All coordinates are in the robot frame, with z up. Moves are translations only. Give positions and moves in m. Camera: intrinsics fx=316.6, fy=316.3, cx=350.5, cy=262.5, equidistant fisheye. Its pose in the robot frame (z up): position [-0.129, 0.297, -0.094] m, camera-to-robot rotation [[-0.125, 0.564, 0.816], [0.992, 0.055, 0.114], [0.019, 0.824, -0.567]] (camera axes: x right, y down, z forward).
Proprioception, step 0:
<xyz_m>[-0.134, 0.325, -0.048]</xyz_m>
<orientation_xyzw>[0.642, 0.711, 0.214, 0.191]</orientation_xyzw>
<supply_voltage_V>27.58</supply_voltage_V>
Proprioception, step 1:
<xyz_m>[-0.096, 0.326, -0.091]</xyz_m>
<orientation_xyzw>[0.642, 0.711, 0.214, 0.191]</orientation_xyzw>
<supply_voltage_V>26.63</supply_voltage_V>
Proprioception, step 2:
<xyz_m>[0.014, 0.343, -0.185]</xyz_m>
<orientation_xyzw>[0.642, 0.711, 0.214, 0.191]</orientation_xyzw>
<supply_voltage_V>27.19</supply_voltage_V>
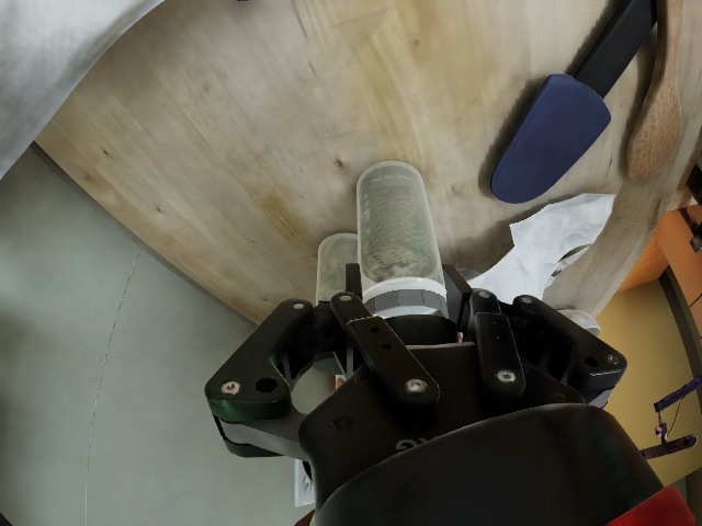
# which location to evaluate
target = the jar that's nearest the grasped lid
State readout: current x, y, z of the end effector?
[0.014, 0.343, -0.185]
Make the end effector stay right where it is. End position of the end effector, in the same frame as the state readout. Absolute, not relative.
[0.014, 0.343, -0.185]
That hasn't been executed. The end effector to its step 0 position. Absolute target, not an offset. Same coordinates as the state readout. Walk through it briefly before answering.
Now at [0.014, 0.343, -0.185]
Move by [-0.148, -0.018, 0.137]
x: 0.014 - 0.148 = -0.134
y: 0.343 - 0.018 = 0.325
z: -0.185 + 0.137 = -0.048
So: [-0.134, 0.325, -0.048]
